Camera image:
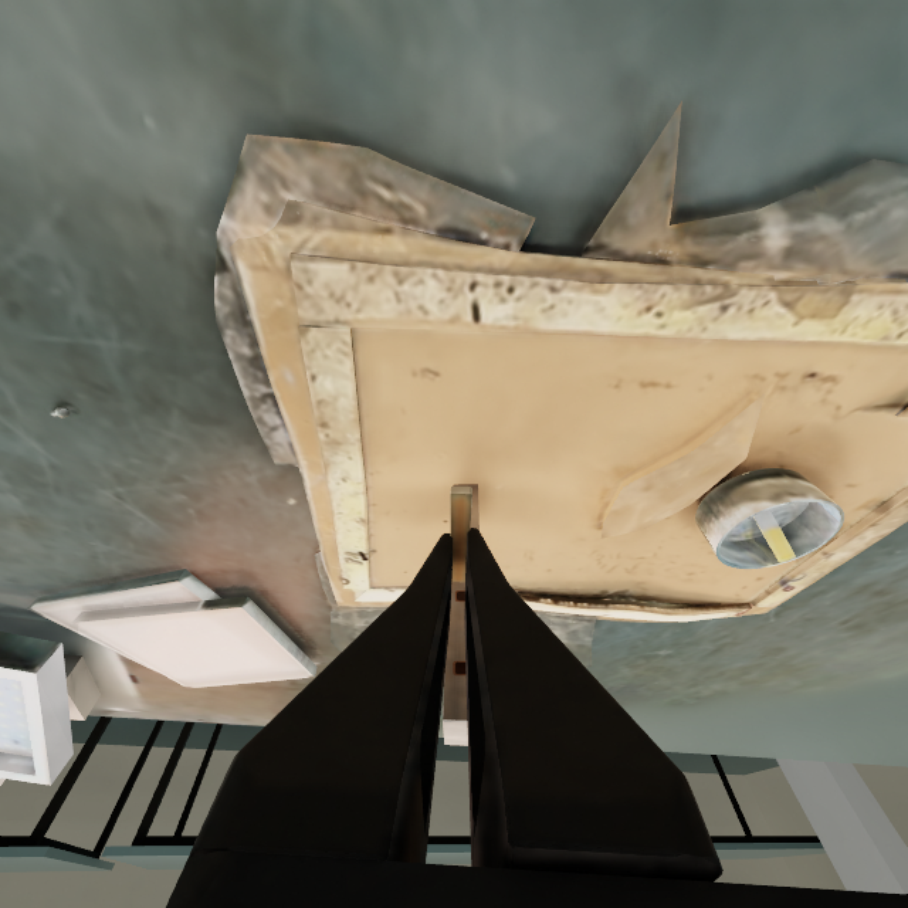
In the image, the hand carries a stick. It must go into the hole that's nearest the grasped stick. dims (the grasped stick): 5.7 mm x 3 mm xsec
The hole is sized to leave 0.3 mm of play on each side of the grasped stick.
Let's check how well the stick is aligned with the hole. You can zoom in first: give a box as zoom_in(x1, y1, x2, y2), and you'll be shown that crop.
zoom_in(370, 520, 520, 670)
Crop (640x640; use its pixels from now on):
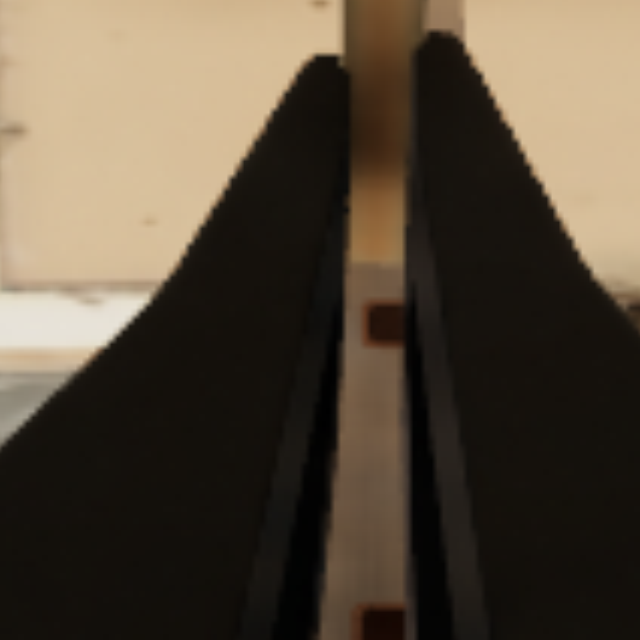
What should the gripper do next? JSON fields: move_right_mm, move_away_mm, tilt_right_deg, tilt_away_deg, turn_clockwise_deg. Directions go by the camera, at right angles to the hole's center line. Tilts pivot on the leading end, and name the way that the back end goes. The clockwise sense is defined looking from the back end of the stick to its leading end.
{"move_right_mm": 2.5, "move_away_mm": 4.7, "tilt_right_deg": -1, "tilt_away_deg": 1, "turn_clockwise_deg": 0}
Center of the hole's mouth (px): (404, 324)
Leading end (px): (376, 249)
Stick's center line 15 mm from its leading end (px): (379, 140)
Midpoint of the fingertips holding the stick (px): (380, 111)
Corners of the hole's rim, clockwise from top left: (369, 304), (439, 306), (440, 345), (368, 343)
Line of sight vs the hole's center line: 28.8°
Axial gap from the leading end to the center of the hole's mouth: 2.0 cm
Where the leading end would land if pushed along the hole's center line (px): (374, 374)
